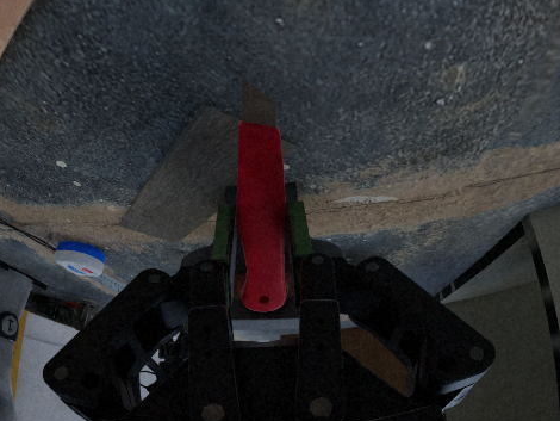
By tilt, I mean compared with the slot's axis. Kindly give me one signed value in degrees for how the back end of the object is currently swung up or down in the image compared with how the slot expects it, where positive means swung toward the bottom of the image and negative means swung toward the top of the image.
-24°

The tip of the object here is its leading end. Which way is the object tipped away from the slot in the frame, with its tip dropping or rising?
dropping

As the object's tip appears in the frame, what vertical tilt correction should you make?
Tip tilted up

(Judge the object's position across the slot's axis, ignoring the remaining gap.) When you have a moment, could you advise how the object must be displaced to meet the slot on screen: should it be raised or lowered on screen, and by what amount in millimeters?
Raised, 14.5 mm

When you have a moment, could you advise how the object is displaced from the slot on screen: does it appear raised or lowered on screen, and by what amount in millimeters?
Lowered, 14.5 mm
